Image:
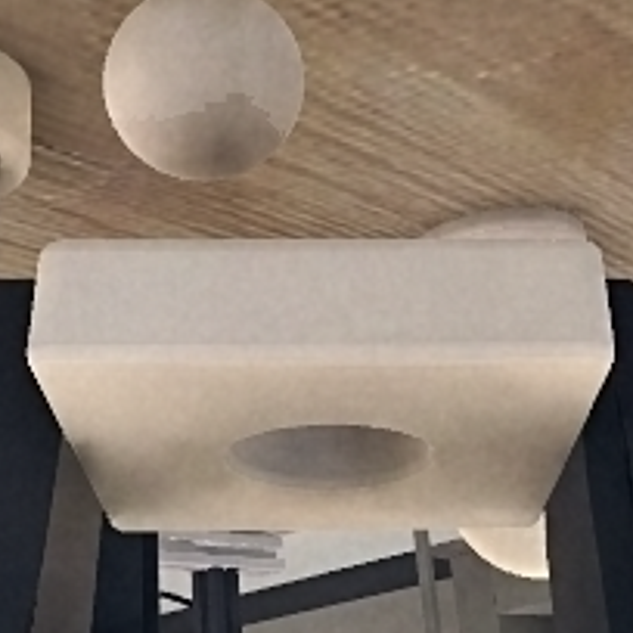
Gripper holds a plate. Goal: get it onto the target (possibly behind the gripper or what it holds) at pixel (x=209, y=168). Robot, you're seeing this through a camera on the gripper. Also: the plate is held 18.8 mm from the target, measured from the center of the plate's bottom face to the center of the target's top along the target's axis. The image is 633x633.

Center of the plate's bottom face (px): [324, 348]
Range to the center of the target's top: 12.7 cm
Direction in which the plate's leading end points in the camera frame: [-0.02, -0.83, 0.55]
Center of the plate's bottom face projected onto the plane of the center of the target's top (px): [306, 163]
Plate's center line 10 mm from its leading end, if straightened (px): [335, 459]

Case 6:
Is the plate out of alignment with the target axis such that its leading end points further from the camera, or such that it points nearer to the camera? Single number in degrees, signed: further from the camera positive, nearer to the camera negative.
+5

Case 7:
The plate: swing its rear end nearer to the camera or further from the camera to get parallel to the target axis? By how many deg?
Further, 5°

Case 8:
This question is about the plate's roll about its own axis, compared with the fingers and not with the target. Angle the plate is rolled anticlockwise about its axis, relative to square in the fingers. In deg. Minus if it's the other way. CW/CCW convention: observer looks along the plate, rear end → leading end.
+1

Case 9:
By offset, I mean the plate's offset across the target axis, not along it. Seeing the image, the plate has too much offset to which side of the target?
The right

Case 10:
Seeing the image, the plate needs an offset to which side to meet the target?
The left

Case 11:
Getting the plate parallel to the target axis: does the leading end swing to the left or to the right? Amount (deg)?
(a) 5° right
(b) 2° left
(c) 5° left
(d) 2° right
c

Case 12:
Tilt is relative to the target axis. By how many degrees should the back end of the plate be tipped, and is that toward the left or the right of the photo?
5°, toward the right.
